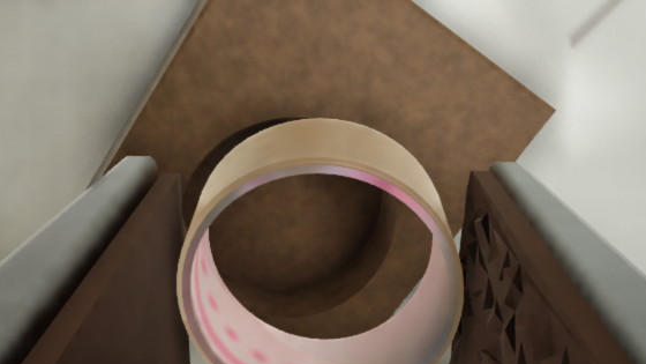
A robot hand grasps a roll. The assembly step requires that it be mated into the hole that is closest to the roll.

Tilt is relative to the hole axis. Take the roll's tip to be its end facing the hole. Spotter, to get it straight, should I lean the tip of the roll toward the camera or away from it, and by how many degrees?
Toward the camera, 6°
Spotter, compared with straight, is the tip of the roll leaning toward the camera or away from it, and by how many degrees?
Away from the camera, 6°
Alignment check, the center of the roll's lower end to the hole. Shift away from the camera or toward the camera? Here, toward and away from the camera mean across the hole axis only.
away
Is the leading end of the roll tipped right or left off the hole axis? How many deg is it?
right, 9 degrees
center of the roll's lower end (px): (318, 242)
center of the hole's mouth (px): (289, 225)
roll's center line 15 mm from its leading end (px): (316, 295)
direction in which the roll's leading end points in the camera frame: [0.04, -0.39, 0.92]
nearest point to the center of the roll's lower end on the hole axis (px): (319, 315)
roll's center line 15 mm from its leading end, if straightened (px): (341, 301)
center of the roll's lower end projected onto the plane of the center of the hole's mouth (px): (288, 164)
